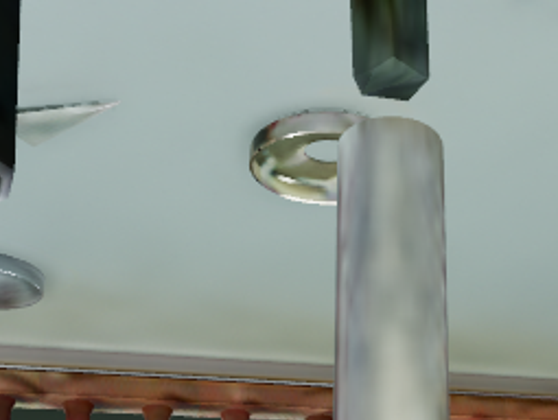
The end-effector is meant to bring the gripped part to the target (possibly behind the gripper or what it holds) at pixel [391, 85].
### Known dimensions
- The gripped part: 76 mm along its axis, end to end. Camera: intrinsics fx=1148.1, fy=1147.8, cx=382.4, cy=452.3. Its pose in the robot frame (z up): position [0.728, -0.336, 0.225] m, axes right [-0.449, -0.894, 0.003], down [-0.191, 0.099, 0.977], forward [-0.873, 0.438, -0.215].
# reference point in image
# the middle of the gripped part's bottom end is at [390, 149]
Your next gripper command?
Swing the gripped part's rear end 8 degrees away from the camera, pivoting on its leading end. Move the gripped part 0.0021 m towards the camera. Then guide it straight on.

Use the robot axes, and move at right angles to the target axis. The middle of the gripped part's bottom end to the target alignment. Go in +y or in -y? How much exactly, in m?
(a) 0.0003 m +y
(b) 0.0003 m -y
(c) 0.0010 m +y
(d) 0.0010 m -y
d

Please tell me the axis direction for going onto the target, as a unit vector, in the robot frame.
[0.00, 0.00, -1.00]

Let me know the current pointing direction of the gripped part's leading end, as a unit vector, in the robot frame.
[-0.13, 0.06, -0.99]

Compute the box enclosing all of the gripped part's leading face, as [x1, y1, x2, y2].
[337, 116, 443, 179]

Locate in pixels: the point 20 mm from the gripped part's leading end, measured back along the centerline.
[390, 301]

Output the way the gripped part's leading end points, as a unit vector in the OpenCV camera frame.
[0.00, -0.94, 0.35]

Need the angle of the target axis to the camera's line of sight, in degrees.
60

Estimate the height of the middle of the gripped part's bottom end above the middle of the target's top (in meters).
0.0070

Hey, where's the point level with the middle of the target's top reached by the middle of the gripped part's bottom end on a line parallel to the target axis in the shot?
[390, 95]

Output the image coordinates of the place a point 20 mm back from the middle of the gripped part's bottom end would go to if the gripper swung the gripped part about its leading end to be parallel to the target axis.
[391, 312]

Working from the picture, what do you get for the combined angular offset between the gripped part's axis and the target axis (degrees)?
8
